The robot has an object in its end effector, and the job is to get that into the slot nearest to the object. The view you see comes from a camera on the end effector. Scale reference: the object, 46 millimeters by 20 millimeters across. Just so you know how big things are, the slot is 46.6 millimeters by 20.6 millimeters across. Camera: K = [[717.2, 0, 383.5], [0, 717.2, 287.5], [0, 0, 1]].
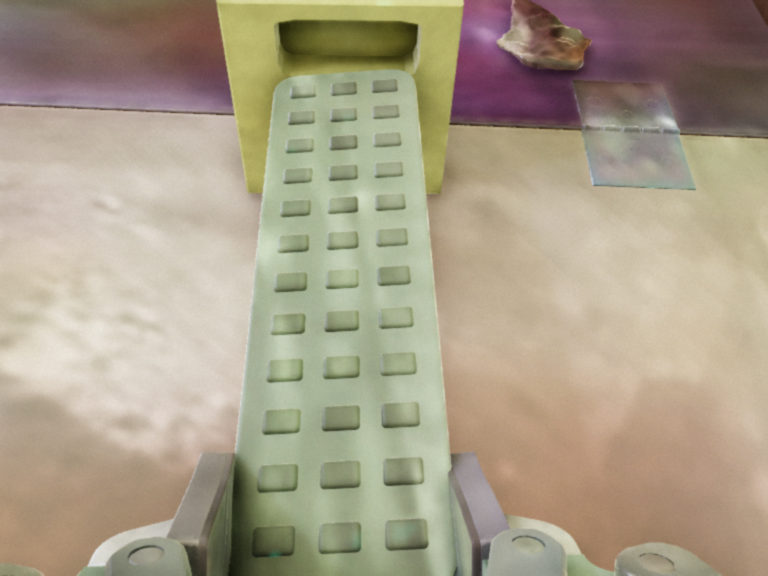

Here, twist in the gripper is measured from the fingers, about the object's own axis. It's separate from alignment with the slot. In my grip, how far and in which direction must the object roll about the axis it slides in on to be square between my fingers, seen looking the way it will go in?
6.5° clockwise
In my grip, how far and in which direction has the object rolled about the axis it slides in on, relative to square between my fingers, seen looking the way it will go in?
6.5° counterclockwise
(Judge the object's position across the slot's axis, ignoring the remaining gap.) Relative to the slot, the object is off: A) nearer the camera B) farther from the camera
B
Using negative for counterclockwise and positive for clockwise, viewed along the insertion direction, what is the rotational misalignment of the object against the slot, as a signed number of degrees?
-5.2°
